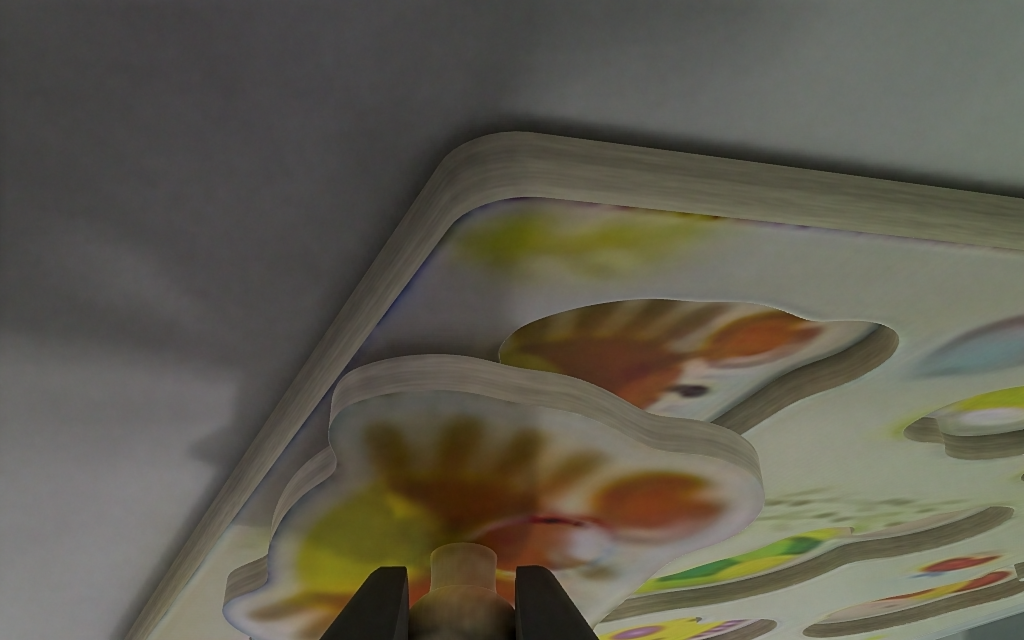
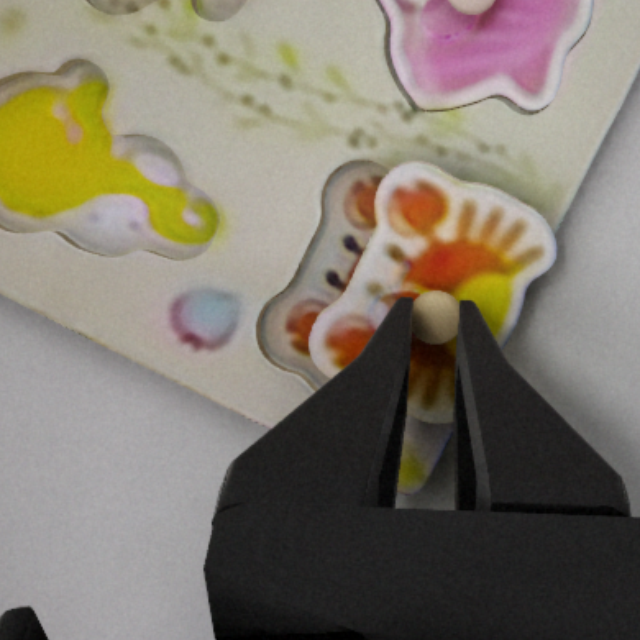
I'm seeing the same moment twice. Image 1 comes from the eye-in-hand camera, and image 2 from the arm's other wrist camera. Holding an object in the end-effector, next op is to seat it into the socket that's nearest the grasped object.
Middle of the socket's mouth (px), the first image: [611, 427]
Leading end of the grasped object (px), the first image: [476, 533]
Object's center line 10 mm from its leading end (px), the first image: [475, 622]
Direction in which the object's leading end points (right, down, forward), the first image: [-0.01, -0.78, 0.62]
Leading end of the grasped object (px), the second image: [430, 294]
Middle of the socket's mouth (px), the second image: [370, 289]
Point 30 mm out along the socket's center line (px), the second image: [342, 296]
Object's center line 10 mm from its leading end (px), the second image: [430, 307]
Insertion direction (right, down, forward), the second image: [0.05, -0.05, 1.00]
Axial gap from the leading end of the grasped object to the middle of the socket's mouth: 9.7 mm
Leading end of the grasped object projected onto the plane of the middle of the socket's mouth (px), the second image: [435, 292]
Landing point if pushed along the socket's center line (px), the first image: [465, 446]
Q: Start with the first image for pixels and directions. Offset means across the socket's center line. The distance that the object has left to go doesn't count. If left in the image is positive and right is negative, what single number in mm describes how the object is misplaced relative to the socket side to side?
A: +16.1 mm
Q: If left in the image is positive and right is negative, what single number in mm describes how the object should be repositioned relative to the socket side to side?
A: -16.1 mm
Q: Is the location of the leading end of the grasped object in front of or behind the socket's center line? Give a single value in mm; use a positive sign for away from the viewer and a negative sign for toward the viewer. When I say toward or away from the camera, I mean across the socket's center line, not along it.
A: -1.2
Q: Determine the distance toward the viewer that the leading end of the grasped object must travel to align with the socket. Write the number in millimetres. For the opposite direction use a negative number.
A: -1.2
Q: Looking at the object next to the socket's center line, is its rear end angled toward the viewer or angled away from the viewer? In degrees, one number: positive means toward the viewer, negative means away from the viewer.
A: 14.1
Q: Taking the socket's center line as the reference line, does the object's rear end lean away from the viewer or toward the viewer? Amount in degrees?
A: 14.1° toward
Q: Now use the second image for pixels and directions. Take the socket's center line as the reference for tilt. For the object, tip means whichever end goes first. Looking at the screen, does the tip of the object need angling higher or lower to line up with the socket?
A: Lower
